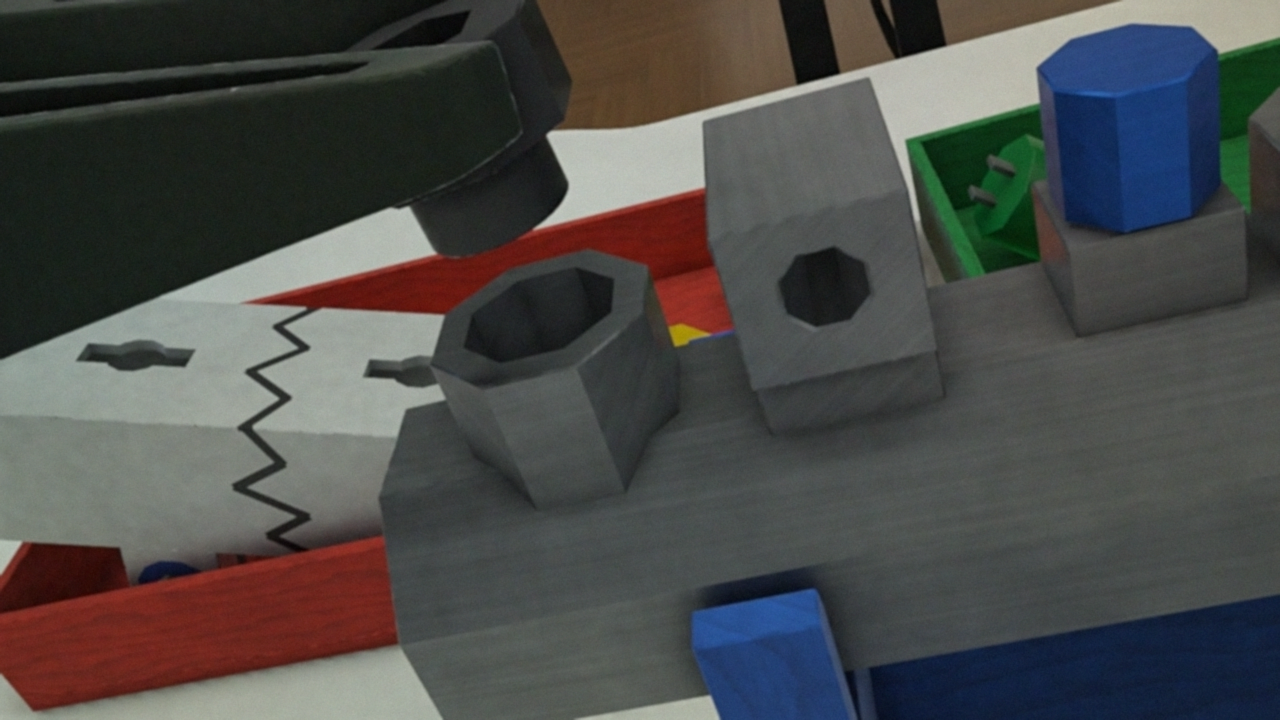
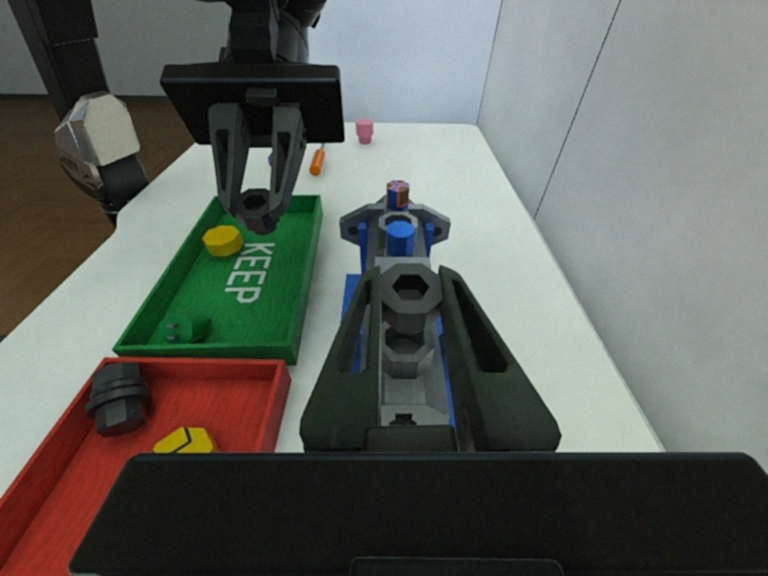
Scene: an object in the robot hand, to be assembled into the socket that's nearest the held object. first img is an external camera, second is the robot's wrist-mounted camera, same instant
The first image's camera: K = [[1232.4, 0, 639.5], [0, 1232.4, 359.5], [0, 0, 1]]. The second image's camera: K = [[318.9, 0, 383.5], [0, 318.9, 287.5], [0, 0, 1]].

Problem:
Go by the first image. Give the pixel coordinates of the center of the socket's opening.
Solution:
[539, 313]

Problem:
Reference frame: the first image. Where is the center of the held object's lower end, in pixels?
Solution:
[500, 215]

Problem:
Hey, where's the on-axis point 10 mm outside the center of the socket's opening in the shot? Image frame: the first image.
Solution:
[510, 240]

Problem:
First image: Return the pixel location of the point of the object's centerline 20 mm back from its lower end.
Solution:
[416, 51]

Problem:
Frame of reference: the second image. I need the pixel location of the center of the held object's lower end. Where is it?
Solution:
[407, 318]

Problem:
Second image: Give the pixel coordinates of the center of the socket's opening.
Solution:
[404, 337]

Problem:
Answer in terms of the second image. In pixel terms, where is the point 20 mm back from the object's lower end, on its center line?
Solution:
[410, 288]

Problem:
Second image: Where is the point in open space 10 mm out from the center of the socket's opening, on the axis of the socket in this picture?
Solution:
[405, 323]

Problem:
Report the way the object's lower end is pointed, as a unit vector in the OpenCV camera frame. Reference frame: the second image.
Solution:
[0.00, 0.64, 0.77]

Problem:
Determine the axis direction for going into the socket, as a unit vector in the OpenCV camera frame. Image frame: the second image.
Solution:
[-0.01, 0.71, 0.71]

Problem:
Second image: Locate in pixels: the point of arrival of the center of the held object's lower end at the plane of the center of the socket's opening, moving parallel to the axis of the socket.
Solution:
[405, 337]

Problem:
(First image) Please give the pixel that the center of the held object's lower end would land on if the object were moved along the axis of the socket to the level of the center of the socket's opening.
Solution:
[540, 314]

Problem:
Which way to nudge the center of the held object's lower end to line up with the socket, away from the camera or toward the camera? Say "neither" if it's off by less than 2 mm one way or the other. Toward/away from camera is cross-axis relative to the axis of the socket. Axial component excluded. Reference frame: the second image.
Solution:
neither

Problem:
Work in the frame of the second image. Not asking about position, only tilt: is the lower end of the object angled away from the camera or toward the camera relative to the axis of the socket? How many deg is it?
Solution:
away, 5°
